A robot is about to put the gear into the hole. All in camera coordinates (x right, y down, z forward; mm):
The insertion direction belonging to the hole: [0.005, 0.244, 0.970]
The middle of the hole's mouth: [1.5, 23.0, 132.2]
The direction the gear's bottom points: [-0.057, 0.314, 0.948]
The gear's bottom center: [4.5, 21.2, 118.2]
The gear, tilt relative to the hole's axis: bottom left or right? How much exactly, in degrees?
left, 4 degrees
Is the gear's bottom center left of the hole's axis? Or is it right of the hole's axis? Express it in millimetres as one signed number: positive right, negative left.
3.1
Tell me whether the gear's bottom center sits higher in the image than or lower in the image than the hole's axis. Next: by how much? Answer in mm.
lower, 1.6 mm
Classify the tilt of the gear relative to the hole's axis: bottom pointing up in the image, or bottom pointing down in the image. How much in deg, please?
down, 4 degrees
